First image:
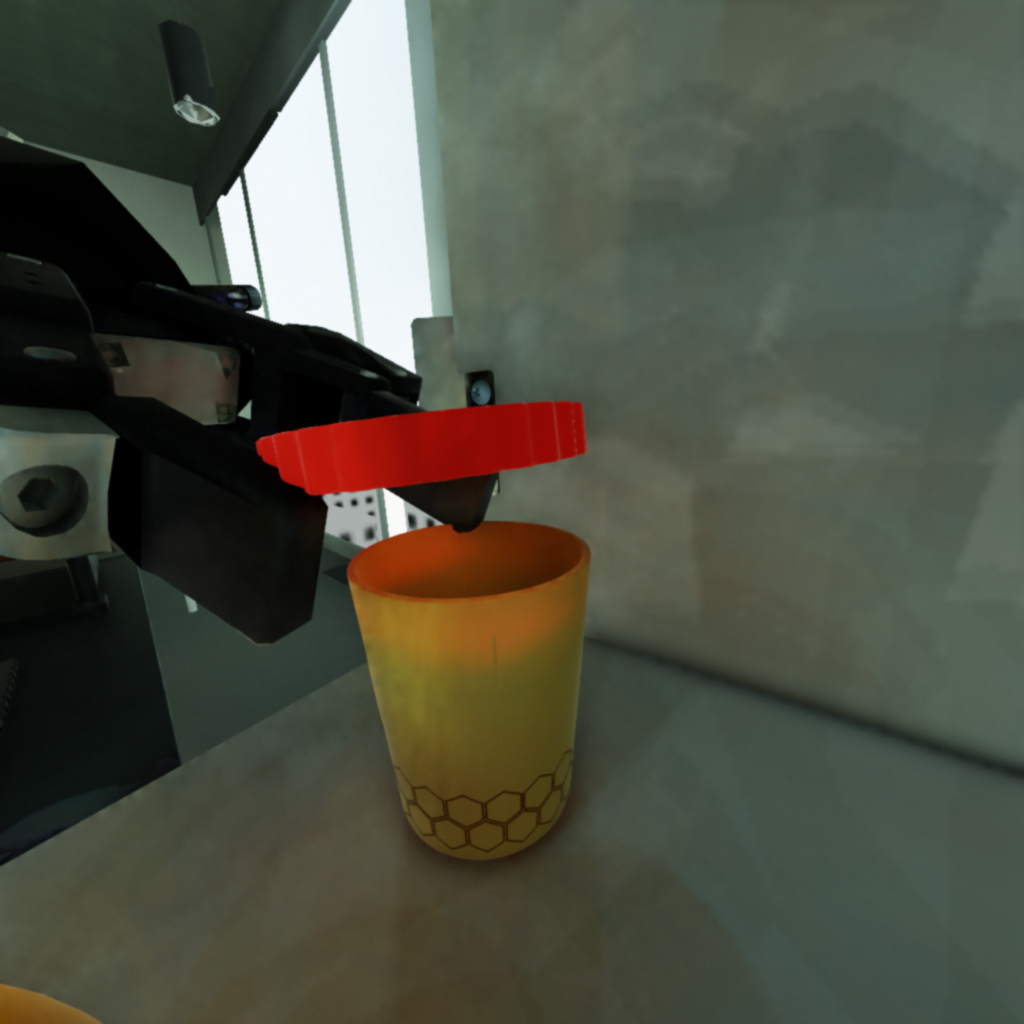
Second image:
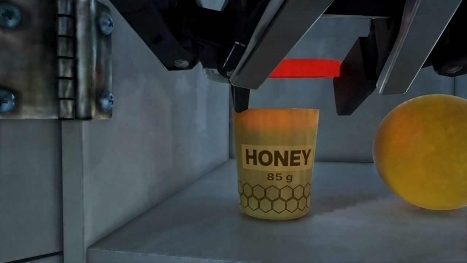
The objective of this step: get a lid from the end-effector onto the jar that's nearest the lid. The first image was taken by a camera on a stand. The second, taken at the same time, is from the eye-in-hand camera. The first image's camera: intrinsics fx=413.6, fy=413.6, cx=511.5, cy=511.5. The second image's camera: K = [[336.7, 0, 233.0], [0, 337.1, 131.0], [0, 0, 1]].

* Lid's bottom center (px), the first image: (436, 469)
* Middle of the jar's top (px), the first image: (471, 550)
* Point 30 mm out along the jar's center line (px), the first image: (460, 387)
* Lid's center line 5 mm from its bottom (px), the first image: (432, 439)
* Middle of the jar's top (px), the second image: (275, 109)
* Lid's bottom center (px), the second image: (289, 77)
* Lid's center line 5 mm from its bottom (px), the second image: (290, 67)
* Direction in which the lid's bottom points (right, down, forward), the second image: [0.00, 0.99, 0.14]
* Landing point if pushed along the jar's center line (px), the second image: (289, 109)
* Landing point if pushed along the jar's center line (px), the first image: (444, 562)
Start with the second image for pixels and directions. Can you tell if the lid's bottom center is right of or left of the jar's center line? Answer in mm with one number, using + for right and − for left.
7.4
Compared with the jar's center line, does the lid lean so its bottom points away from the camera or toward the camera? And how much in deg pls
Away, 5 deg
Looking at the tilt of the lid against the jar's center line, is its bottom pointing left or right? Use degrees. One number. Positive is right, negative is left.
0
